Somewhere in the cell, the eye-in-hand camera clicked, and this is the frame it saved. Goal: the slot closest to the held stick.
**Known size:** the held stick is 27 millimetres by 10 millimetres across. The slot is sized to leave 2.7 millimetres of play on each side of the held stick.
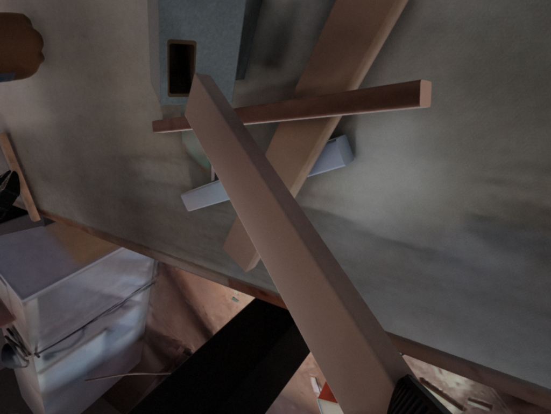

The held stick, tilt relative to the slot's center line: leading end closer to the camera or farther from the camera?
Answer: closer
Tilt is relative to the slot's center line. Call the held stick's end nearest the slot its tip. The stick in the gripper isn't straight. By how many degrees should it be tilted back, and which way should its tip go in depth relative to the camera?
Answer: 3°, tip away from the camera
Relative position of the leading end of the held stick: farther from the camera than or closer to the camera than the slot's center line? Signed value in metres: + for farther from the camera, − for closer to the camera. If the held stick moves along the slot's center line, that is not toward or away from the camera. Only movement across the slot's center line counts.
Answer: 0.0000
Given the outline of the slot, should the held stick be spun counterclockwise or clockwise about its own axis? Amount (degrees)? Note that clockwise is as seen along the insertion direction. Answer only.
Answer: 10° counterclockwise
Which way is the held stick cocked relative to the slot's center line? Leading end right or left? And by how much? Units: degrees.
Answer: 1° left
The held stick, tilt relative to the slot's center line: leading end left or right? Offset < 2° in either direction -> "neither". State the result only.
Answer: neither
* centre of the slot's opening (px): (181, 70)
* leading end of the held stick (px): (197, 96)
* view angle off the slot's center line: 28°
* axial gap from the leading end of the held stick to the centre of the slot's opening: 0.0338 m
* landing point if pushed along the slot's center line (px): (182, 69)
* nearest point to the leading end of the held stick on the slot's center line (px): (196, 96)
